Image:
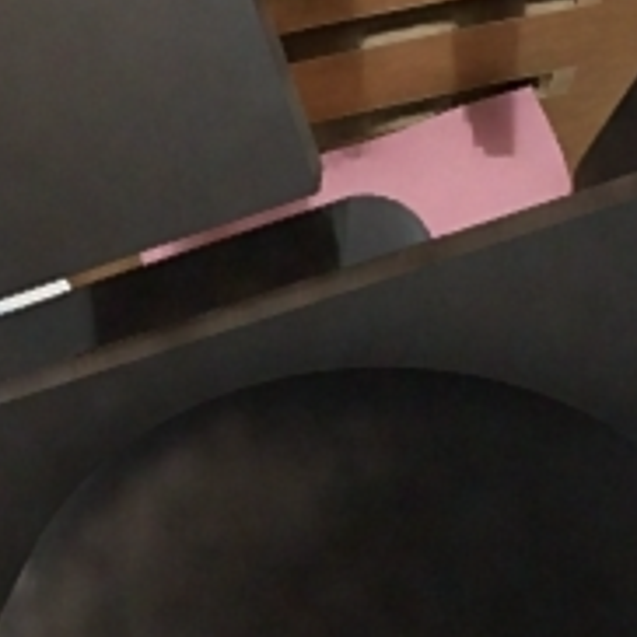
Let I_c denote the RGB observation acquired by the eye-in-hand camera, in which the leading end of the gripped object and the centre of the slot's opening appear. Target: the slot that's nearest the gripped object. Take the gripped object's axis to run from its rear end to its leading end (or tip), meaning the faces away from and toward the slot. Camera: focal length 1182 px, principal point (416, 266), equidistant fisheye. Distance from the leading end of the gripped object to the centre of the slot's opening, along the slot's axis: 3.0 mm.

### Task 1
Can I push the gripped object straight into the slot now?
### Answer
Not yet. Twist the gripped object 14° clockwise, as seen from its rear end. Then slide it straight in.
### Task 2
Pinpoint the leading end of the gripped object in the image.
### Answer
(329, 153)
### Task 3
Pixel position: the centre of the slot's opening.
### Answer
(333, 130)
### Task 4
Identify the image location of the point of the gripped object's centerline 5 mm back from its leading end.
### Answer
(337, 180)
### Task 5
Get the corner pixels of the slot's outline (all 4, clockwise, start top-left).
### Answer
(102, 171), (554, 71), (545, 96), (111, 195)
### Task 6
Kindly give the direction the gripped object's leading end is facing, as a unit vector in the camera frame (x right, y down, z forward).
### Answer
[-0.27, -0.90, 0.34]
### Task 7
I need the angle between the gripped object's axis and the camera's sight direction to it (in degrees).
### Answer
64°
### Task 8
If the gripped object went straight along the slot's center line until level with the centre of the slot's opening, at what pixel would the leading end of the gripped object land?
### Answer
(325, 138)
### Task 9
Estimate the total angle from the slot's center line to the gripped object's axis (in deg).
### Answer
0°
